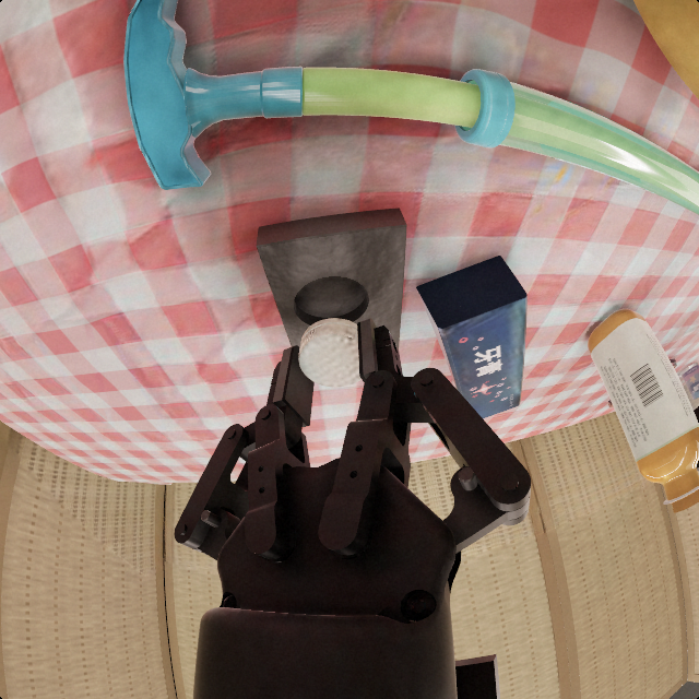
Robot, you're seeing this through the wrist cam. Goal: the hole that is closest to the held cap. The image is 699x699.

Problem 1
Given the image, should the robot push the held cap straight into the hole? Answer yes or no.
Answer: No. Swing the held cap's tail end 6.7° right and 14.8° farther from the camera, pivoting on its leading end. Move the held cap 10 mm closer to the camera. Then guide it straight in.
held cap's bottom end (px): (335, 346)
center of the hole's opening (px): (331, 304)
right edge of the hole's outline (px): (369, 300)
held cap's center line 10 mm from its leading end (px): (334, 359)
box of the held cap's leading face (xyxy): [301, 317, 370, 370]
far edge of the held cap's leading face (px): (337, 370)
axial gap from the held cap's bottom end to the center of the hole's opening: 20 mm
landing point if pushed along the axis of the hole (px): (332, 316)
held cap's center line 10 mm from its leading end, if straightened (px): (337, 362)
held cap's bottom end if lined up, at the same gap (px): (335, 334)
